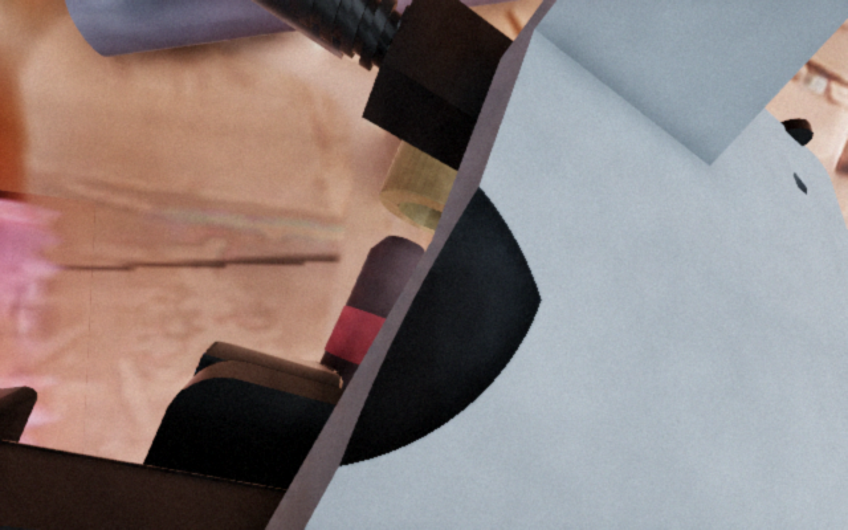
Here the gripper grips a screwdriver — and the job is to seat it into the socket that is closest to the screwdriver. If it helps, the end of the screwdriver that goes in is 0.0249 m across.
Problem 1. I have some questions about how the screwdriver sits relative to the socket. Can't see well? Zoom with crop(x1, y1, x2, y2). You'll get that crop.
crop(270, 140, 500, 370)
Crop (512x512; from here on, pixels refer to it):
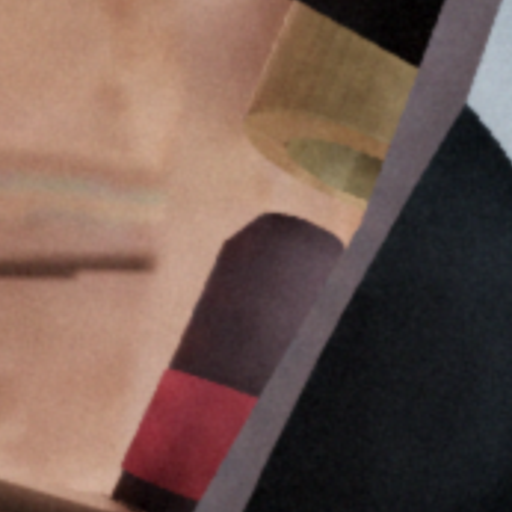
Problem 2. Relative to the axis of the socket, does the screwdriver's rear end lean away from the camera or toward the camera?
toward
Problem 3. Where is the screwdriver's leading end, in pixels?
[301, 232]
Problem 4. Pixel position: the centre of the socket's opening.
[358, 176]
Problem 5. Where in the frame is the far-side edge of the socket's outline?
[349, 194]
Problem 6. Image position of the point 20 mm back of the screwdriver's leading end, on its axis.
[262, 338]
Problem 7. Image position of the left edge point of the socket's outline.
[283, 145]
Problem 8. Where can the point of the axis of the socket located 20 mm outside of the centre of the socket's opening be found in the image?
[316, 280]
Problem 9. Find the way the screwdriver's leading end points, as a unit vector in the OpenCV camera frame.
[0.32, -0.92, 0.23]
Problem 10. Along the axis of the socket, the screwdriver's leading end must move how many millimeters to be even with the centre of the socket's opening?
12.7 mm
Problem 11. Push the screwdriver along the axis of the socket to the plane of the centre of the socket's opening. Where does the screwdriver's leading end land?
[328, 167]
